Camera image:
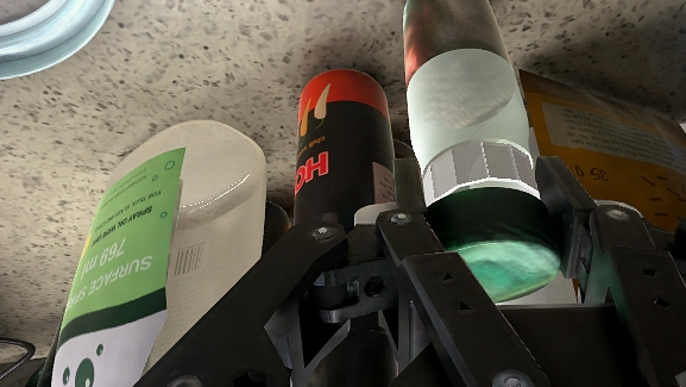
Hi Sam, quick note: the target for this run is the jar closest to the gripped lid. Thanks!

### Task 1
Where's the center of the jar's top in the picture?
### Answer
(484, 211)
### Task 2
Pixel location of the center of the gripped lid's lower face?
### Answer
(480, 225)
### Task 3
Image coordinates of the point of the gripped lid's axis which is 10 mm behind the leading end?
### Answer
(485, 254)
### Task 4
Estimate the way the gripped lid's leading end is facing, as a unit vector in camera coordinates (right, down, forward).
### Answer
[-0.03, -0.78, 0.62]
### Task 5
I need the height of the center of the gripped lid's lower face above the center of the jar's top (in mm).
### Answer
6.2
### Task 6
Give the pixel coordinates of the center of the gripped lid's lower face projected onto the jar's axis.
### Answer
(487, 228)
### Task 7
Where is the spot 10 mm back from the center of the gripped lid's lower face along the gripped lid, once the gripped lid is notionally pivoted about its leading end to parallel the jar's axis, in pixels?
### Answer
(486, 254)
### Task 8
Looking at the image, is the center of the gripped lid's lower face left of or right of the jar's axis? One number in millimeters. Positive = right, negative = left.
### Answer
-1.8
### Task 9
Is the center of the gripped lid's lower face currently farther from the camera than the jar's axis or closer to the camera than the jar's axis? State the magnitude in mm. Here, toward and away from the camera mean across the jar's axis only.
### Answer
2.7 mm closer
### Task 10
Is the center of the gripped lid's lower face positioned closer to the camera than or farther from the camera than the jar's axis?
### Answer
closer
